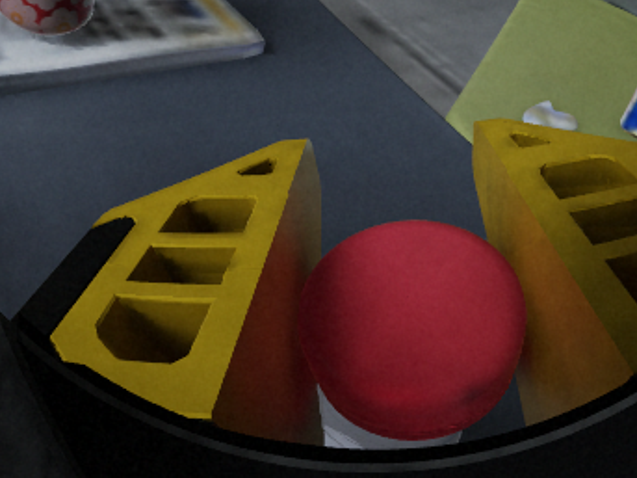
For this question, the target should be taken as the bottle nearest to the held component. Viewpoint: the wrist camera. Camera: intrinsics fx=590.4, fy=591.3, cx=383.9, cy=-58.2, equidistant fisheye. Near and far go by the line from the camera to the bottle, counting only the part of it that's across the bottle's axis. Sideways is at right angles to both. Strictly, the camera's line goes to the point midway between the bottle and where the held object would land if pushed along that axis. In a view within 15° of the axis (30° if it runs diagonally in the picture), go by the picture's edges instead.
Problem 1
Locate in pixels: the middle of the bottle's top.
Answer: (400, 370)
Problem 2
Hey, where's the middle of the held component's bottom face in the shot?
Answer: (415, 350)
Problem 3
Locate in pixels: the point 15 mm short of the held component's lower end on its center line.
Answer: (411, 307)
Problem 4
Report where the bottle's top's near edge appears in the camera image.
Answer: (356, 429)
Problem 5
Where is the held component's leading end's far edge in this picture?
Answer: (456, 276)
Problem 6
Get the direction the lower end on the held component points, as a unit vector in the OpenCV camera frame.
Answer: [0.07, 0.89, 0.44]
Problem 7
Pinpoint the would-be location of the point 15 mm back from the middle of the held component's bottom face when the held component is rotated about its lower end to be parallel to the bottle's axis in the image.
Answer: (451, 297)
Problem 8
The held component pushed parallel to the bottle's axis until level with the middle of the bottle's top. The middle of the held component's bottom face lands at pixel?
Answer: (400, 370)
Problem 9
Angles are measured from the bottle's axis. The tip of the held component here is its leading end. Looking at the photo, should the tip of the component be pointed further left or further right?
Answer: It should be pointed further left.
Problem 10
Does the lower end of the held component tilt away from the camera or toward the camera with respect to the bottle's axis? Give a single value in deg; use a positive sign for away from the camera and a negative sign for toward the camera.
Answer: 18.2
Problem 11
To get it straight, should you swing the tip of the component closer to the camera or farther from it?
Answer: closer
